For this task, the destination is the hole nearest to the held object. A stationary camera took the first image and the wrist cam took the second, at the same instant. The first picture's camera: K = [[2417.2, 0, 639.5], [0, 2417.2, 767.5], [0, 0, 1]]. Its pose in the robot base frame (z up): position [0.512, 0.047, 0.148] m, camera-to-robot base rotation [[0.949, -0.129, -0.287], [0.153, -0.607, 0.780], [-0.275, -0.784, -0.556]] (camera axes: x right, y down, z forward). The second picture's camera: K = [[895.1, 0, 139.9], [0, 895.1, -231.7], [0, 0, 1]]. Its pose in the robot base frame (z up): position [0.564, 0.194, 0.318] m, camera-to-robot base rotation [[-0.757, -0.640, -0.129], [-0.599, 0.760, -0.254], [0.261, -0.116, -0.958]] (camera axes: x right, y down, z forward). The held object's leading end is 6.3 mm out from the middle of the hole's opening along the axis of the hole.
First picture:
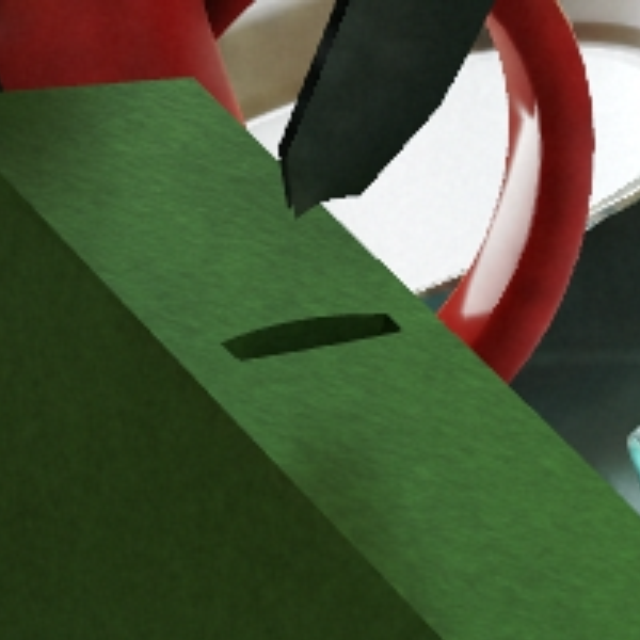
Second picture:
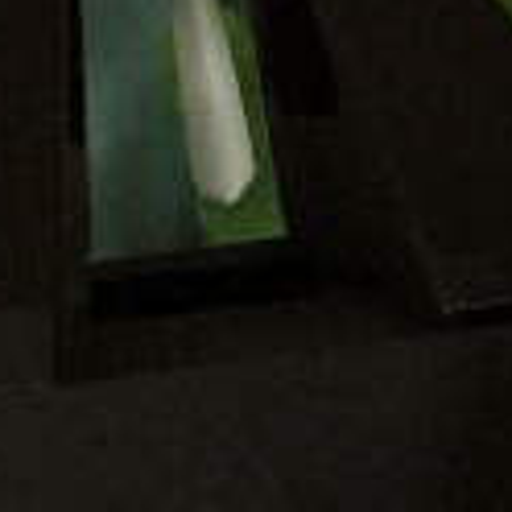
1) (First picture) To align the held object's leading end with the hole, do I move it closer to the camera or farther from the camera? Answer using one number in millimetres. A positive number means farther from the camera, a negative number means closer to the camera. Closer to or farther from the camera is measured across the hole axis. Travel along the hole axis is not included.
-7.3
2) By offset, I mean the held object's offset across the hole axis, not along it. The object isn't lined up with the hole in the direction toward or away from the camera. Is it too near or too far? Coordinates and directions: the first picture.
Too far
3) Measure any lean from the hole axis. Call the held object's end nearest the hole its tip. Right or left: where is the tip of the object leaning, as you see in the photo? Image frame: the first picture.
left
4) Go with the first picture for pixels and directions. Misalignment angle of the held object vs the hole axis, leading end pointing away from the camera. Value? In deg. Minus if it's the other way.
19
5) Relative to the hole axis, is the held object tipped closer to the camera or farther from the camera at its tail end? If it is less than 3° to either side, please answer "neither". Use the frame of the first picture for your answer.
closer
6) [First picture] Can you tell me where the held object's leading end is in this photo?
(322, 200)
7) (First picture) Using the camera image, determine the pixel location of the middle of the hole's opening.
(311, 333)
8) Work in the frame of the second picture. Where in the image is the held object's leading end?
(229, 200)
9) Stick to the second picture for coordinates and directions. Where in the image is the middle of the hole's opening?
(239, 171)
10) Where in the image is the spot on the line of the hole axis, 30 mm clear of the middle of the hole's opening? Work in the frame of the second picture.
(217, 156)
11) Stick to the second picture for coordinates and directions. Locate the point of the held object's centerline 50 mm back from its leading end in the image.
(211, 104)
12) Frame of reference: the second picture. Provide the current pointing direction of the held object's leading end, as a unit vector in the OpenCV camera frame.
[0.15, 0.74, 0.65]
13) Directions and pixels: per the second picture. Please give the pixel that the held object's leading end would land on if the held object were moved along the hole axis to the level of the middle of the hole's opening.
(234, 202)
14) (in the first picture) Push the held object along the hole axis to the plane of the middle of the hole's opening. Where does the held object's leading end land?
(296, 271)
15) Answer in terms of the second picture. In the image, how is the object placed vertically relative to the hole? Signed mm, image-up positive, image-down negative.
-7.5 mm
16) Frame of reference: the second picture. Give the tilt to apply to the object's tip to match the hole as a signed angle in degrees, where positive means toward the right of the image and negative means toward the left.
+6°
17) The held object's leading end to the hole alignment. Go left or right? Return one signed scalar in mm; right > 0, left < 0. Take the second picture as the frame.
1.9
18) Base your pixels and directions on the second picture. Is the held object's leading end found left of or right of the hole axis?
left
